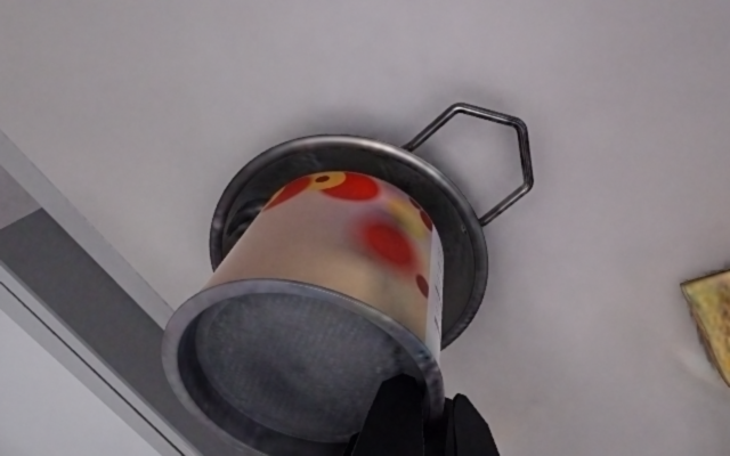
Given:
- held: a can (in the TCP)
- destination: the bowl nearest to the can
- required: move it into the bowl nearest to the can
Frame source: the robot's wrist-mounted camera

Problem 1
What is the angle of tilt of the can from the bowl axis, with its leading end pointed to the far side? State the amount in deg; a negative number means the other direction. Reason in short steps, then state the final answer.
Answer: If it were straight, the can would be seen about 34° from end-on
It's seen about 38° from end-on
Its rear end leans 38 - 34 = 4° to the far side, so its leading end points to the near side
Final answer: -4
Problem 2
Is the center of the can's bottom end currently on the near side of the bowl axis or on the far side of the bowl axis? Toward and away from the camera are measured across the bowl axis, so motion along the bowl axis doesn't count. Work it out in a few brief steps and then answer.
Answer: Leading end at (347, 256), bowl at (343, 272)
Gap along the axis ≈ 3.6 mm
Pushed straight in, it lands at (349, 251)
Its miss has a component of 21.6 px to the near side
Scale that way ≈ 2.38 px/mm
Offset = 21.6 / 2.38 = 9.1 mm
Final answer: near side
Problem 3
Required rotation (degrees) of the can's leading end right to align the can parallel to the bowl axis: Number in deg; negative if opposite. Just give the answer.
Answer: -1
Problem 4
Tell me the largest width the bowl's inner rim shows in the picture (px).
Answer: 258 px
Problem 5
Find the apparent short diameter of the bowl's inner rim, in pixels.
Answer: 212 px
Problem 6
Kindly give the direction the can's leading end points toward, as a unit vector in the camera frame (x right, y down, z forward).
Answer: [0.17, -0.52, 0.84]
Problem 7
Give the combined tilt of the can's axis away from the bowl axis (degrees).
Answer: 4°
